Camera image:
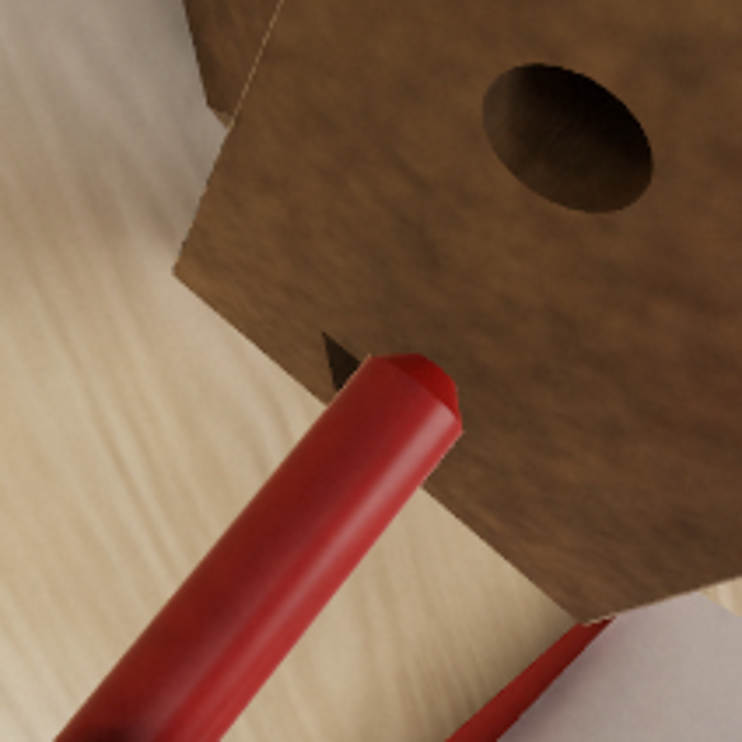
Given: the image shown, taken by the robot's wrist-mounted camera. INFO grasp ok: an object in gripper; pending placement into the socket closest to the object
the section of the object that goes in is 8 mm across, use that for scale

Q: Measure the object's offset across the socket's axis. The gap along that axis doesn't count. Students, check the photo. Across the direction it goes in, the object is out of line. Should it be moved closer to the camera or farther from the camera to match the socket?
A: Closer
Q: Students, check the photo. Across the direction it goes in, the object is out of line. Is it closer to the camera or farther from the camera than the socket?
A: Farther
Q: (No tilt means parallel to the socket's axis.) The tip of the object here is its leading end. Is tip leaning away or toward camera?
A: toward
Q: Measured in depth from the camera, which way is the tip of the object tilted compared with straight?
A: Toward the camera
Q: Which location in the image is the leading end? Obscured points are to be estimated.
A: (433,370)
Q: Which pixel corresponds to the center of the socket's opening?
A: (563,141)
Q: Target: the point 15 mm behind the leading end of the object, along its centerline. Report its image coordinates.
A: (293,544)
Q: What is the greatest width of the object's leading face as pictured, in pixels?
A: 99 px
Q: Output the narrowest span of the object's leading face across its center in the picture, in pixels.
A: 22 px
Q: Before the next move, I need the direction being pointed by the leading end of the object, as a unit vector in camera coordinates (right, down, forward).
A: [0.65, -0.73, 0.21]
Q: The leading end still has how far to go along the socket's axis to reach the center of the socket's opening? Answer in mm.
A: 17.9 mm
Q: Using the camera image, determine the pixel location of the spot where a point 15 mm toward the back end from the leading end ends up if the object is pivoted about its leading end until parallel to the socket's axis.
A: (303,537)
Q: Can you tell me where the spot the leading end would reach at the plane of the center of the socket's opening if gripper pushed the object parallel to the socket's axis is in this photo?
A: (561,206)
